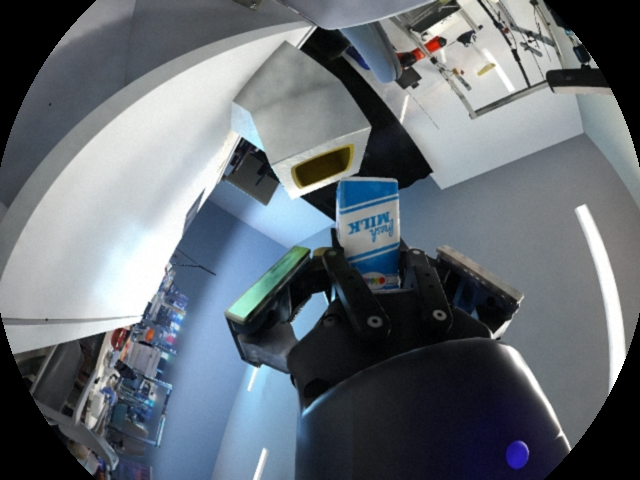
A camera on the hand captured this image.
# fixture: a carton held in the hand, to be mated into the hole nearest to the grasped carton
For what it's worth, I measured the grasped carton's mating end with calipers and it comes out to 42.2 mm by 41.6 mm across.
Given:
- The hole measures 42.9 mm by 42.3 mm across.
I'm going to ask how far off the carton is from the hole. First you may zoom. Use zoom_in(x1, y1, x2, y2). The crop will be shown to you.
zoom_in(280, 100, 480, 300)
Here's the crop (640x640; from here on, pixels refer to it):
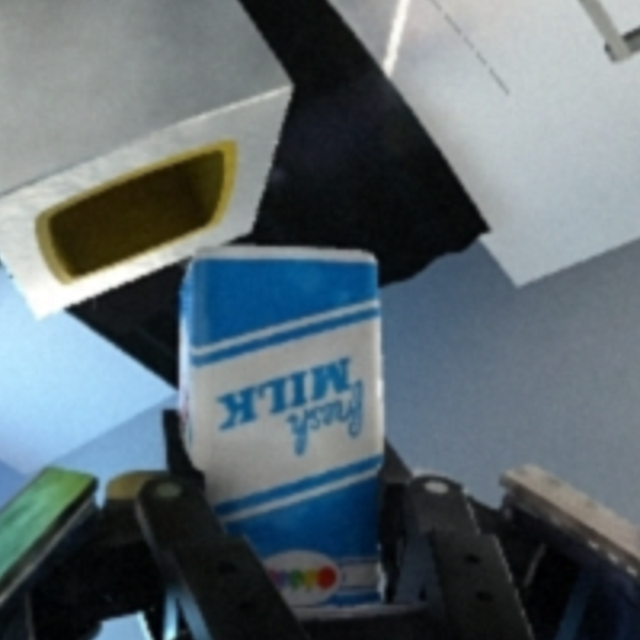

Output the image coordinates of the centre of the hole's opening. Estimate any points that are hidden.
(139, 219)

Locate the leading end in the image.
(269, 269)

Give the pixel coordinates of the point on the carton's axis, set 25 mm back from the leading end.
(273, 378)

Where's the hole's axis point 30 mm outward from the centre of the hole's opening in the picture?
(193, 333)

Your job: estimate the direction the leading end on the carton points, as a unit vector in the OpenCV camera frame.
[0.00, -1.00, 0.01]

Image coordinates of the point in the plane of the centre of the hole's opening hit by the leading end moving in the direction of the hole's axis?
(226, 186)

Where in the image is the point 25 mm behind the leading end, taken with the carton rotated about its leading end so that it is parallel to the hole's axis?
(317, 368)

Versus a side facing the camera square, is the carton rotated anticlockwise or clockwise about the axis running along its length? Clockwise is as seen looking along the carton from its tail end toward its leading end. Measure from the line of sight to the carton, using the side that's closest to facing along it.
clockwise

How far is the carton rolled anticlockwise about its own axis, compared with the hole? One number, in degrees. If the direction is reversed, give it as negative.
-1
